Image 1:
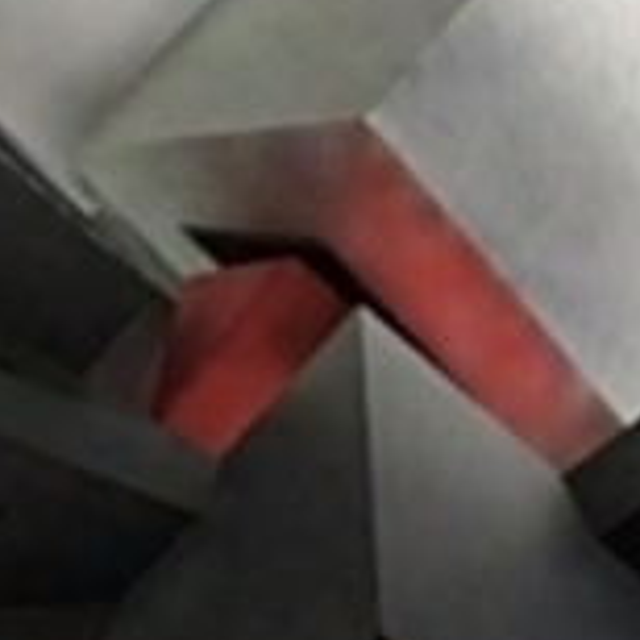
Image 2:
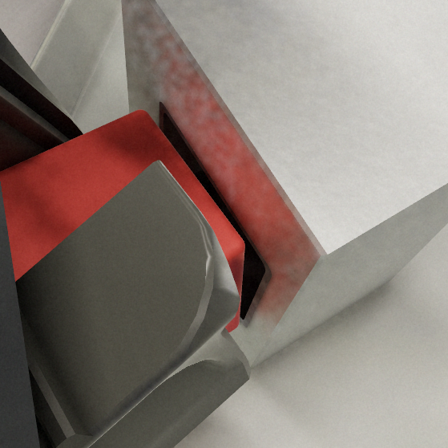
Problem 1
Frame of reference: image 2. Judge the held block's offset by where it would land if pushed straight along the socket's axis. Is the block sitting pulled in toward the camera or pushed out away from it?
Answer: Pulled in toward the camera, 3.7 mm.
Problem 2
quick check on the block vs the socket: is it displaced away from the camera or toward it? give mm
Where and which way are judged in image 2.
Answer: toward the camera, 3.7 mm
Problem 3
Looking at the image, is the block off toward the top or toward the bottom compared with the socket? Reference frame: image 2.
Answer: It's off toward the top of the image.
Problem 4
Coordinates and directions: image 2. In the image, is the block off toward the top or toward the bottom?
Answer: Top
